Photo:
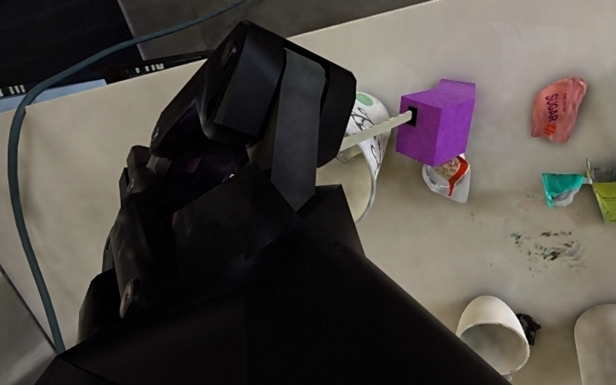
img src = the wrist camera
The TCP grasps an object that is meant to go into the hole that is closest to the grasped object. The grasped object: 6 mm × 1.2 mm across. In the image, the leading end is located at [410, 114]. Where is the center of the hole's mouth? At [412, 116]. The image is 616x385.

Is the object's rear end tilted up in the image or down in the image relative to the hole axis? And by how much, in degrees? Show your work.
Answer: Leading end at [410, 114]
50 mm back along its center line: [356, 138]
If it were straight, that would be at [352, 131]
The difference has a component of 7.6 px down in the image
At about 1.91 px/mm, that's 7.6 / 1.91 = 4.0 mm
Its rear end leans asin(4.0 / 50) = 5° that way, so its leading end points up in the image
Answer: 5 degrees down

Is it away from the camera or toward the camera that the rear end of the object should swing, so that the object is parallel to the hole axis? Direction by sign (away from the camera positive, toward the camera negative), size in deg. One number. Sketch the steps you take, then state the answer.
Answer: If it were straight, the object would be seen about 40° from end-on
It's seen about 38° from end-on
Its rear end leans 40 - 38 = 2° toward the camera, so its leading end points away from the camera
Answer: 2

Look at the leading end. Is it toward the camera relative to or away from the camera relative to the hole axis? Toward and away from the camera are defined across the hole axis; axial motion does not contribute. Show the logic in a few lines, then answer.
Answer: Leading end at [410, 114], hole at [412, 116]
Gap along the axis ≈ 5.9 mm
Pushed straight in, it lands at [416, 113]
Its miss has a component of 5.4 px toward the camera
Scale that way ≈ 1.22 px/mm
Offset = 5.4 / 1.22 = 4.4 mm
Answer: toward

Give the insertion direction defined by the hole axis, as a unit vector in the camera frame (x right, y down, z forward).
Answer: [0.65, -0.24, 0.72]

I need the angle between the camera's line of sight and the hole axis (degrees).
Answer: 40

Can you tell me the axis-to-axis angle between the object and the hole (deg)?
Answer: 5
